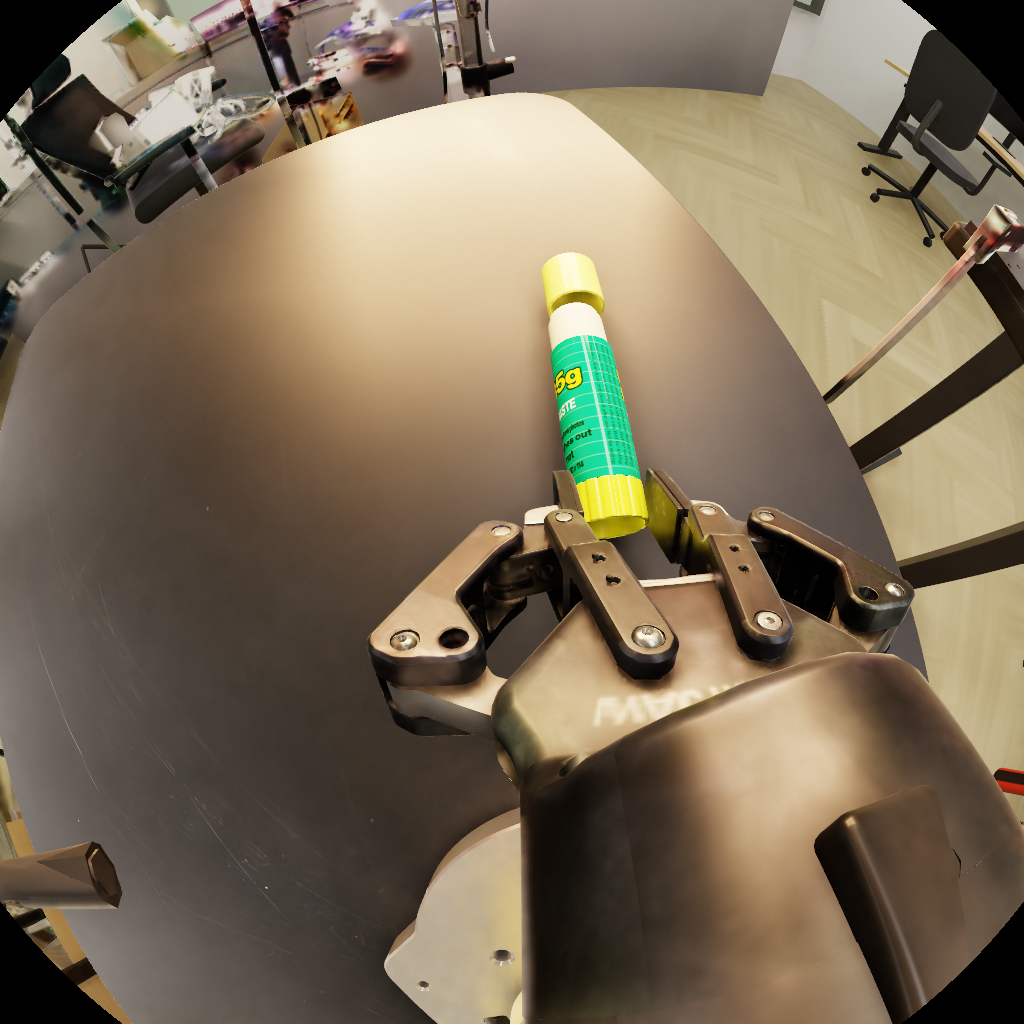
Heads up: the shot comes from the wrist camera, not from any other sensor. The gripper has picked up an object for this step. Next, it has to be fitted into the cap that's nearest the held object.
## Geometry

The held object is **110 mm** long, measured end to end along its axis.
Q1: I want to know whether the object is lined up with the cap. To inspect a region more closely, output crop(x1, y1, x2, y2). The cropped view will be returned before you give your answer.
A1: crop(420, 210, 700, 490)
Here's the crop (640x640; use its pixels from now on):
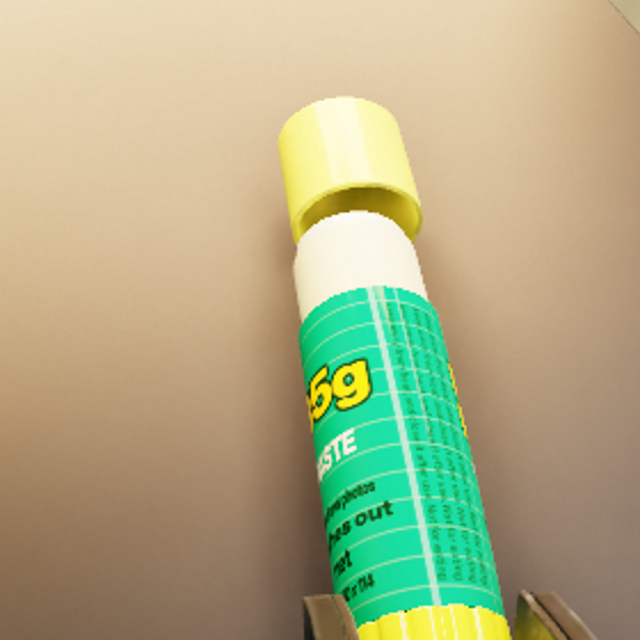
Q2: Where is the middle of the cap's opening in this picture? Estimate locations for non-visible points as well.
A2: (358, 226)
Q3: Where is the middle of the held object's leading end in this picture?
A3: (351, 249)
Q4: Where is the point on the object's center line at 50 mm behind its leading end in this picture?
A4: (388, 432)
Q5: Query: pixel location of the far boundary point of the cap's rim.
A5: (365, 263)
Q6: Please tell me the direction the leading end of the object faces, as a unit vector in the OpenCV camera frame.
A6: [-0.07, -0.94, 0.34]
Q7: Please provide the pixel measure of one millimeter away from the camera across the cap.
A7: 2.8
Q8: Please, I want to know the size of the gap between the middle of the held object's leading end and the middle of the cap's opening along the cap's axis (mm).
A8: 8.7 mm
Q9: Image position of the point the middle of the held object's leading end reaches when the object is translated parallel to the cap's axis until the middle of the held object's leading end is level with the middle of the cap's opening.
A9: (345, 220)
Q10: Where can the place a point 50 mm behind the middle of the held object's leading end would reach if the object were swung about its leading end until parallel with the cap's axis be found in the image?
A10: (388, 442)
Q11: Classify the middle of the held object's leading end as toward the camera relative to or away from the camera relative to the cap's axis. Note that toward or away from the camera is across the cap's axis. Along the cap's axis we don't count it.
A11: toward
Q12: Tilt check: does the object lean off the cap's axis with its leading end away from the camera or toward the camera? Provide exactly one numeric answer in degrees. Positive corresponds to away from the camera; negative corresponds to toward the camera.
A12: 4.5
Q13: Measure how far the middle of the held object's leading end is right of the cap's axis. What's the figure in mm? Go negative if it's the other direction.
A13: -2.5
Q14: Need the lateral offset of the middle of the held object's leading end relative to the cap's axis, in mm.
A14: 3.8 mm
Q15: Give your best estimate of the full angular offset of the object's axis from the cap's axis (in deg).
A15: 4.5 degrees
